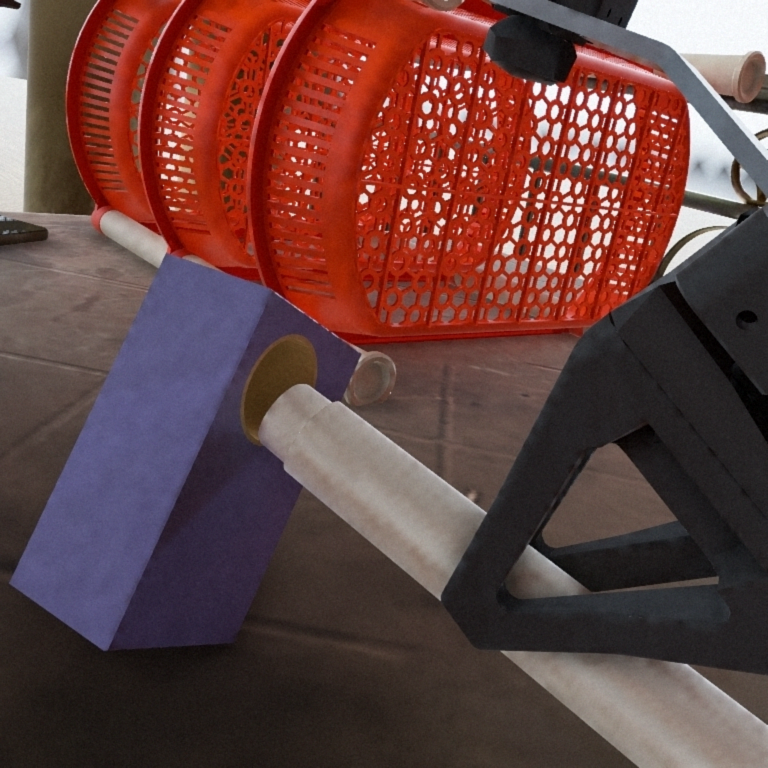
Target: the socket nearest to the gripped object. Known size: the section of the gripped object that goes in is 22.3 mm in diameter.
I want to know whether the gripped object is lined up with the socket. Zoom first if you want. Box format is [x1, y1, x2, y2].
[190, 260, 530, 600]
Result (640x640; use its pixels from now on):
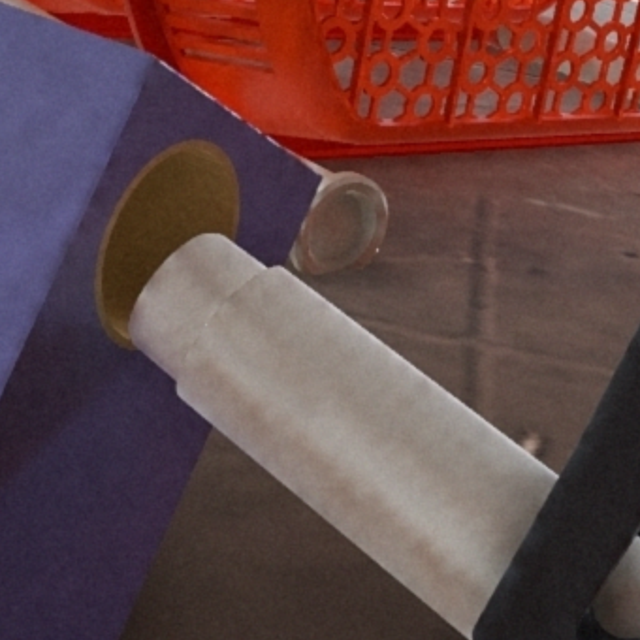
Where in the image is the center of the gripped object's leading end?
(174, 286)
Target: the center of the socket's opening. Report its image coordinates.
(171, 246)
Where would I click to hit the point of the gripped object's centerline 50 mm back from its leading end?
(465, 517)
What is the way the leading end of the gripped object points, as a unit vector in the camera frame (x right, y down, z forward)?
[-0.77, -0.58, 0.28]
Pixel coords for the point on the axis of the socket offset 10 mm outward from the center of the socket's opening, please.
(228, 269)
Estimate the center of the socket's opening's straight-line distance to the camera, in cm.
20.6 cm
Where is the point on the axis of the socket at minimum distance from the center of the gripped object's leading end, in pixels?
(195, 256)
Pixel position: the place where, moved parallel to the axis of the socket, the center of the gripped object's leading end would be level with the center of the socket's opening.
(150, 276)
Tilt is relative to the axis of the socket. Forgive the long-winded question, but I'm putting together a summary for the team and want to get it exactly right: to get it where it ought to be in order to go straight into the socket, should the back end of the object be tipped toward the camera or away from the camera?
Toward
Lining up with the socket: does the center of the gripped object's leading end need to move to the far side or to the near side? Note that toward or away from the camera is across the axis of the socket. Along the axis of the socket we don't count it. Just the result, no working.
Far side
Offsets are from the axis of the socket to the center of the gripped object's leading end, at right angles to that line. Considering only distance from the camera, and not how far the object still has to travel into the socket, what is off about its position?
It is too close to the camera
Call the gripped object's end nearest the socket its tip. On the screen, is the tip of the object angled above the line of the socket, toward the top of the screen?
Yes
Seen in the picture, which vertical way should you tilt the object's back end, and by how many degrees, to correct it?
Up, 14.2°
